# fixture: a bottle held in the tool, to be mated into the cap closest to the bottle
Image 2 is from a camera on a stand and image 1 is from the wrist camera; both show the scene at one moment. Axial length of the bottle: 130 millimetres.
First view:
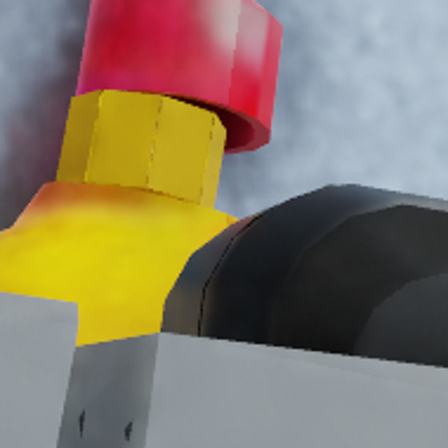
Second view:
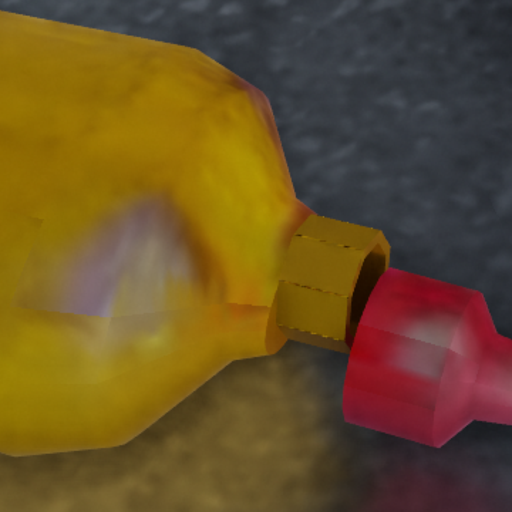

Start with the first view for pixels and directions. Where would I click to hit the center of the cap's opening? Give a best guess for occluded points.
(172, 121)

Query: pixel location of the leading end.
(149, 114)

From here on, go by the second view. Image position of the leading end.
(368, 293)

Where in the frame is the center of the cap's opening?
(372, 345)

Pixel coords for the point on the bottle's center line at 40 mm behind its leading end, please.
(71, 220)

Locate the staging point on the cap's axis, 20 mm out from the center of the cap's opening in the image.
(221, 301)

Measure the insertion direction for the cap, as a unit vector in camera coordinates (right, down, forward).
[0.94, 0.22, -0.25]

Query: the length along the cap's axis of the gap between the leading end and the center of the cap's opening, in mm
1.6 mm

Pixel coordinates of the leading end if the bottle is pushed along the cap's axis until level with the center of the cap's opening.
(380, 296)

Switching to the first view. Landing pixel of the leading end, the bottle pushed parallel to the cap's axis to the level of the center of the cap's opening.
(151, 98)

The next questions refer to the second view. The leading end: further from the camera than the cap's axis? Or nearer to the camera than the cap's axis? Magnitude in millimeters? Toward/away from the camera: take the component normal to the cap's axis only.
Nearer, 2.7 mm

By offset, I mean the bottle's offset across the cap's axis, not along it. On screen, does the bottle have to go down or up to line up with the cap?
Down

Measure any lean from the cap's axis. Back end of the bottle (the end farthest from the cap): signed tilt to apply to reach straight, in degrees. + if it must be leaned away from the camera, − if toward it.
-2°

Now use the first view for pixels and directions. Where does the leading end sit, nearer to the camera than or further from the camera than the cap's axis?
Nearer

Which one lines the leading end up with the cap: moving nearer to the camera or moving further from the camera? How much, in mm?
Further, 6.0 mm
